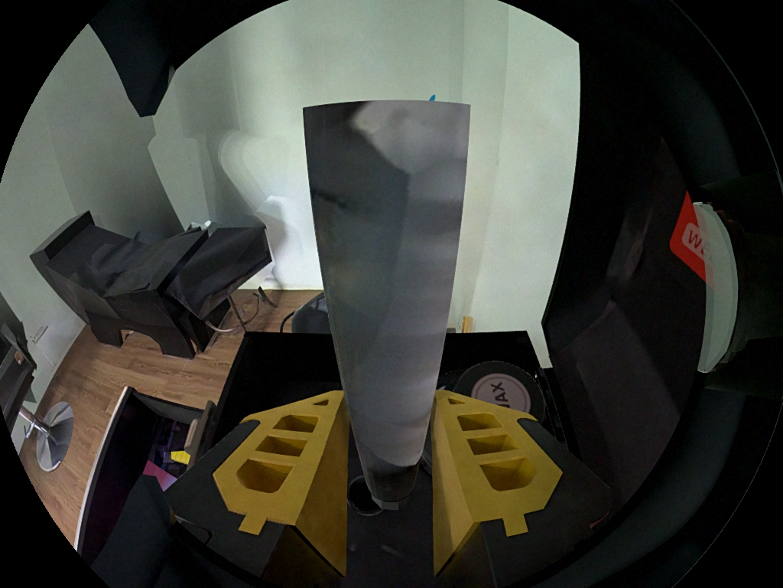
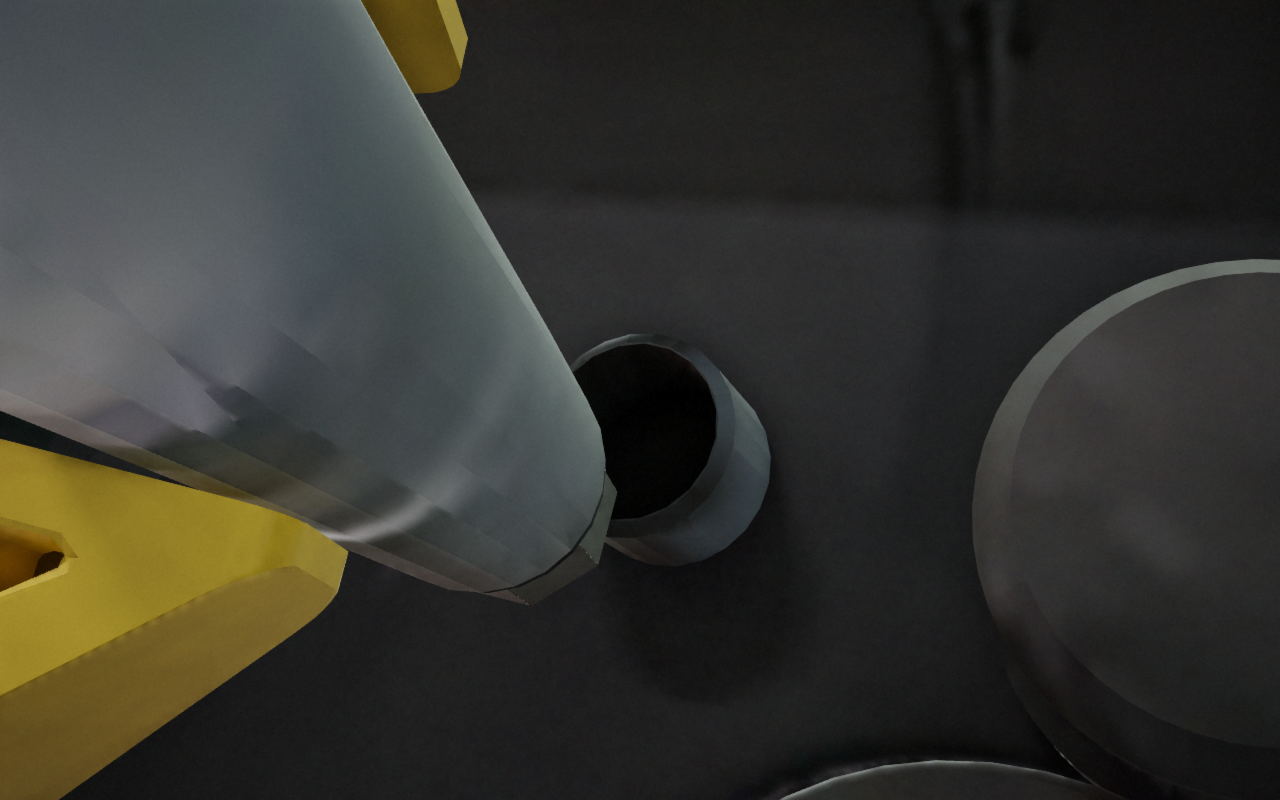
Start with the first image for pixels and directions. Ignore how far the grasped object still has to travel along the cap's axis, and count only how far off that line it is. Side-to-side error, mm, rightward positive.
14.7 mm
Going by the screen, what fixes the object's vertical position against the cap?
Bring it higher
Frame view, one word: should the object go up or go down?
up
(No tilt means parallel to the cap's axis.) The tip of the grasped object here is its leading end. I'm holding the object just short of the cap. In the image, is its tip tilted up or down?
Down
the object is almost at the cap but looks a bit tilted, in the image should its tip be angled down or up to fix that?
its tip should be angled up.
